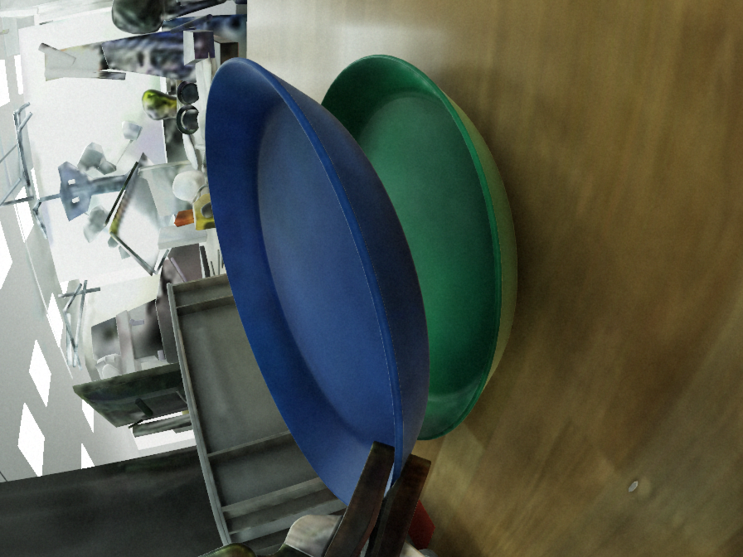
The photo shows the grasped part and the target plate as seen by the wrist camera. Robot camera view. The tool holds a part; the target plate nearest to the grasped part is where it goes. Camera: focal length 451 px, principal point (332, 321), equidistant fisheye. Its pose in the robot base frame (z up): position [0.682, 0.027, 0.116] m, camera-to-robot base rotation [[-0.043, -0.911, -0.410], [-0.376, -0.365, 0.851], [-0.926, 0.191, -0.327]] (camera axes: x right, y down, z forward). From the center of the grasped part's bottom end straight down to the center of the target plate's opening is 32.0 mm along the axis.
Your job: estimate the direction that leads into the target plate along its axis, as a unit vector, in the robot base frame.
[0.00, 0.00, -1.00]
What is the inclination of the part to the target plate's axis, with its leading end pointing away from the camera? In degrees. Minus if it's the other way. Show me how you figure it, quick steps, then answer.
If it were straight, the part would be seen about 71° from end-on
It's seen about 70° from end-on
Its back end leans 71 - 70 = 1° closer to the camera, so its leading end points farther from the camera
So: 1
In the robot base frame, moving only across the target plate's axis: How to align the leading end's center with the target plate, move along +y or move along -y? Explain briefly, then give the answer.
Move down in the image ≈ -9.6 mm, along [-0.95, -0.32, 0.00]
Move farther from the camera ≈ 19.2 mm, along [-0.32, 0.95, 0.00]
y: -9.6 × -0.32 + 19.2 × 0.95 = 21.3 mm
So: +y
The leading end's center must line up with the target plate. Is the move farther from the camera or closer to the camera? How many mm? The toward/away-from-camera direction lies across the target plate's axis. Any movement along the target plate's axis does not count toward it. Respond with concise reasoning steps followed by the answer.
Leading end at (322, 281), target plate at (368, 252)
Gap along the axis ≈ 32.0 mm
Pushed straight in, it lands at (389, 270)
Its miss has a component of 18.3 px closer to the camera
Scale that way ≈ 0.95 px/mm
Offset = 18.3 / 0.95 = 19.3 mm
So: 19.3 mm farther
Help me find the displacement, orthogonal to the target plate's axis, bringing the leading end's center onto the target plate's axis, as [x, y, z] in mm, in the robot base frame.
[3.0, 21.2, 0.0]
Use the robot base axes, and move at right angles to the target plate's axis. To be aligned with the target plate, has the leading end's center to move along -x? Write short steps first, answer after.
Move down in the image ≈ -9.6 mm, along [-0.95, -0.32, 0.00]
Move farther from the camera ≈ 19.2 mm, along [-0.32, 0.95, 0.00]
x: -9.6 × -0.95 + 19.2 × -0.32 = 3.0 mm
So: no
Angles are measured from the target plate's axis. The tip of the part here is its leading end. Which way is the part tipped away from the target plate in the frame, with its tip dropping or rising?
rising
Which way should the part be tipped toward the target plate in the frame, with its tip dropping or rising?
dropping
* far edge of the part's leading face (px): (276, 286)
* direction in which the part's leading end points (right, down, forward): [0.89, -0.32, 0.33]
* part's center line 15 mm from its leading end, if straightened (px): (287, 287)
